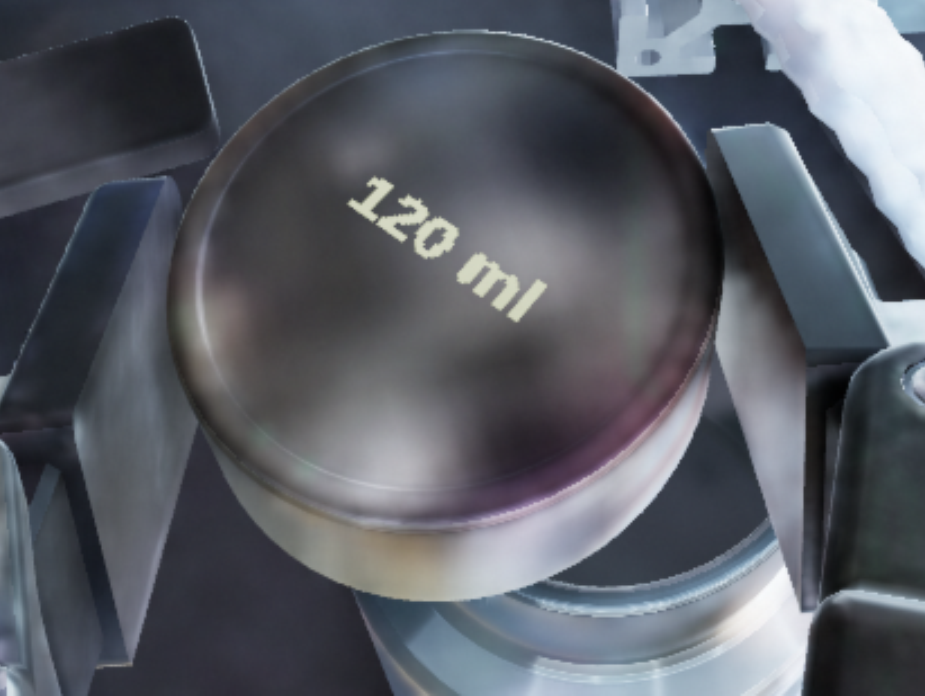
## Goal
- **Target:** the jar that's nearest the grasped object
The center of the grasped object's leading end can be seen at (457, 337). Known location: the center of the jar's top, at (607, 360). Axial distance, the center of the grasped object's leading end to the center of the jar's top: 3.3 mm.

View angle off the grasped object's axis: 28 degrees
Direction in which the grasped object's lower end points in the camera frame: [0.05, 0.64, 0.77]
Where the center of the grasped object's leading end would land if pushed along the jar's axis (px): (459, 352)
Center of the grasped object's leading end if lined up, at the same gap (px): (608, 345)
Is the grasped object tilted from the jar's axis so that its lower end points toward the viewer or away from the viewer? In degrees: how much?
1 degree toward
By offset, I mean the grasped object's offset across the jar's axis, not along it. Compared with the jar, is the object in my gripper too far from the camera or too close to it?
It's too far from the camera.
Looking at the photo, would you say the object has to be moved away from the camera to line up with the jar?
No
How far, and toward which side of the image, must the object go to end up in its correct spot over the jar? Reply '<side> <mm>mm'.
right 14.2mm
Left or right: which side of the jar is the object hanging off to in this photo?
left
